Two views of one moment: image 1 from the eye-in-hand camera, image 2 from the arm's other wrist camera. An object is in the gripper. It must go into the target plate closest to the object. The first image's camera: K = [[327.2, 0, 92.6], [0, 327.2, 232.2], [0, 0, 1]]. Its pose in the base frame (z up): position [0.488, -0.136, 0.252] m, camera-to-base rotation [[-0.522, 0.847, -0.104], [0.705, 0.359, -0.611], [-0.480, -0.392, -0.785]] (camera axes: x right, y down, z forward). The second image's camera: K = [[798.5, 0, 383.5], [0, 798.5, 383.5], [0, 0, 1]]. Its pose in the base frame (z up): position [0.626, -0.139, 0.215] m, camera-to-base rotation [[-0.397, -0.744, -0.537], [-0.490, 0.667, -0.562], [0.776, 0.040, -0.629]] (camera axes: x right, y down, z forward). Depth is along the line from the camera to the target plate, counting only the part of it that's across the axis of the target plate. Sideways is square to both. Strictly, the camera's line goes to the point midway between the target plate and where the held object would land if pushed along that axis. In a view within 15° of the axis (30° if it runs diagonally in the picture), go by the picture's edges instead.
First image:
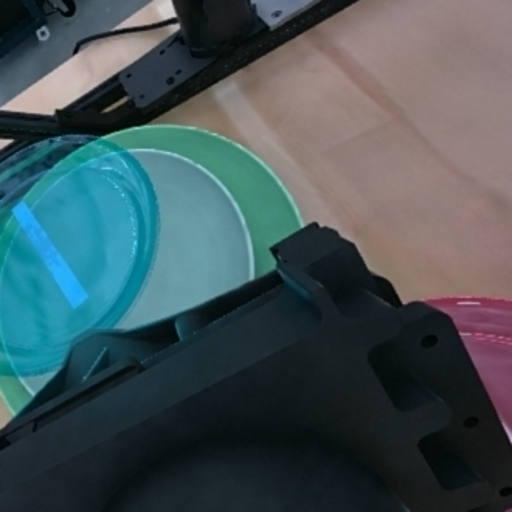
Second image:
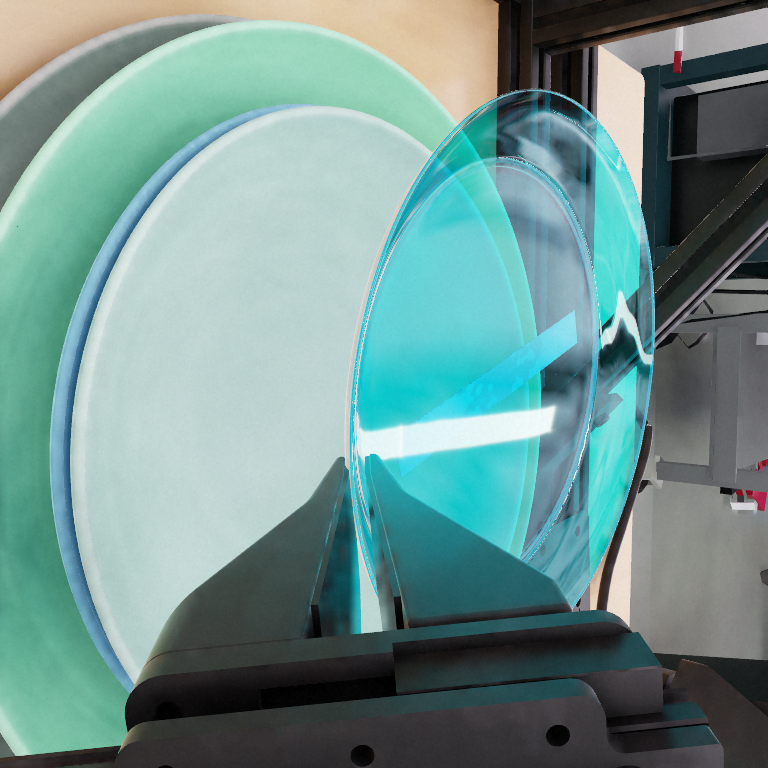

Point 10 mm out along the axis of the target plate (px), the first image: (94, 263)
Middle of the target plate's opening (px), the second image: (367, 433)
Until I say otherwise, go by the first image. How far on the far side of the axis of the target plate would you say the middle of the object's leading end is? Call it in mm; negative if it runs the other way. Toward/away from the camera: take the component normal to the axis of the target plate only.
+17.0
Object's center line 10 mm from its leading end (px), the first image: (37, 241)
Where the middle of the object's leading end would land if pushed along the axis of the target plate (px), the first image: (79, 267)
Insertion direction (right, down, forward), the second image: [-0.78, -0.04, 0.63]
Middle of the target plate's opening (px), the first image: (101, 268)
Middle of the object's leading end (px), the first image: (46, 247)
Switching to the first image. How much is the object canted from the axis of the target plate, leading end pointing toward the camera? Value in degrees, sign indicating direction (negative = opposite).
-3
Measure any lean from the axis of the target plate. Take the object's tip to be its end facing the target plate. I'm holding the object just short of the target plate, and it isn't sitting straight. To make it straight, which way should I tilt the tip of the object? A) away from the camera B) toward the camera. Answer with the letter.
B
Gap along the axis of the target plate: 42.2 mm
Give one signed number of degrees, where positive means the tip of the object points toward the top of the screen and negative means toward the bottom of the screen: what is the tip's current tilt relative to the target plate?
-3
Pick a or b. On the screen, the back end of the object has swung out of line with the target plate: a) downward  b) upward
b
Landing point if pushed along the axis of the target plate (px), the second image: (384, 378)
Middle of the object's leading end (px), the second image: (497, 383)
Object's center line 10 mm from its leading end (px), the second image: (528, 388)
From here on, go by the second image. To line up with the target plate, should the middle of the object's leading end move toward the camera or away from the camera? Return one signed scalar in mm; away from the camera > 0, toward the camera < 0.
-6.4
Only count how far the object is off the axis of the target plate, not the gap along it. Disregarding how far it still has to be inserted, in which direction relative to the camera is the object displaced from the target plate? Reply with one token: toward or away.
away
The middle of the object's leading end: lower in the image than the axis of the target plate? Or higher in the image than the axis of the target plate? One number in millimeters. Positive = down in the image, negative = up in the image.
-17.7
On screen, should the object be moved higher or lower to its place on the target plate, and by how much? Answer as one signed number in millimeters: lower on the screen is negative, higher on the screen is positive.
-17.7 mm
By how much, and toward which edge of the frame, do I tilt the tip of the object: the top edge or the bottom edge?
5° toward the bottom edge
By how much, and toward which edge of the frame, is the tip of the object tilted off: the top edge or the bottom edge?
5° toward the top edge
